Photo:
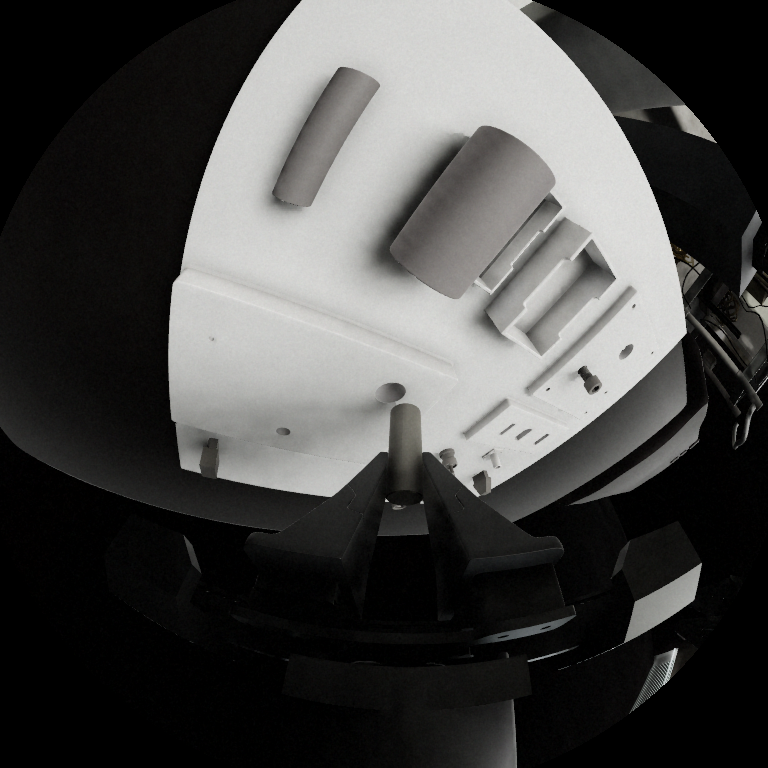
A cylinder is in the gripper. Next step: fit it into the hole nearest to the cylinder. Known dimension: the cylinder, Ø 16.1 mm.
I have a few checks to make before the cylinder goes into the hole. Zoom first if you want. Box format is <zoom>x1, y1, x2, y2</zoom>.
<zoom>330, 330, 500, 500</zoom>
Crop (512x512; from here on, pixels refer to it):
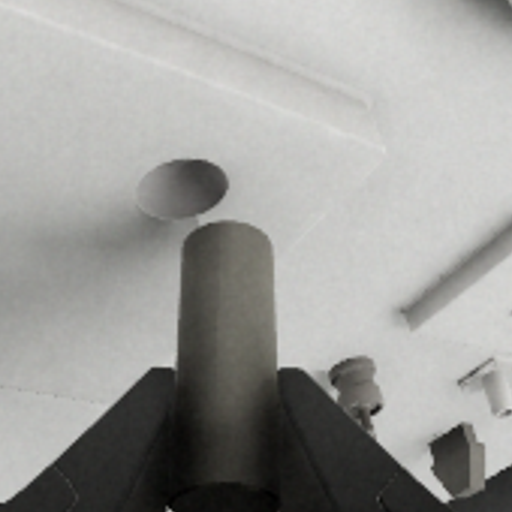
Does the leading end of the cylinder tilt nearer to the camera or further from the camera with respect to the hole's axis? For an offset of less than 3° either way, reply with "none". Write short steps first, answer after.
If it were straight, the cylinder would be seen about 55° from end-on
It's seen about 49° from end-on
Its rear end leans 55 - 49 = 6° nearer to the camera, so its leading end points further from the camera
Final answer: Further
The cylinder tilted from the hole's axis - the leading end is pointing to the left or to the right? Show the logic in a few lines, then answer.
Leading end at (227, 249)
30 mm back along its center line: (226, 395)
If it were straight, that would be at (261, 401)
The difference has a component of 32.8 px to the left
At about 6.45 px/mm, that's 32.8 / 6.45 = 5.1 mm
Its rear end leans asin(5.1 / 30) = 10° that way, so its leading end points to the right
Final answer: Right
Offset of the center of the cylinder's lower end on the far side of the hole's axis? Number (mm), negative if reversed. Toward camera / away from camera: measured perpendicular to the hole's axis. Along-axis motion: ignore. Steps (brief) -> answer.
Leading end at (227, 249), hole at (182, 190)
Gap along the axis ≈ 12.2 mm
Pushed straight in, it lands at (215, 196)
Its miss has a component of 12.9 px further from the camera
Scale that way ≈ 3.44 px/mm
Offset = 12.9 / 3.44 = 3.8 mm
Final answer: 3.8
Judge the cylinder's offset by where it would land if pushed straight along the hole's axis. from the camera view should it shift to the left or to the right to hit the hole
to the left
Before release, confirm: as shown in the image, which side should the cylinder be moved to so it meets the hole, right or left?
Left
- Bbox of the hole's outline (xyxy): [136, 159, 227, 219]
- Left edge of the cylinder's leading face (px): (182, 253)
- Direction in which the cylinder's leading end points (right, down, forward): [0.05, -0.68, 0.73]
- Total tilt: 12°
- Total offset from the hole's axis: 6.9 mm
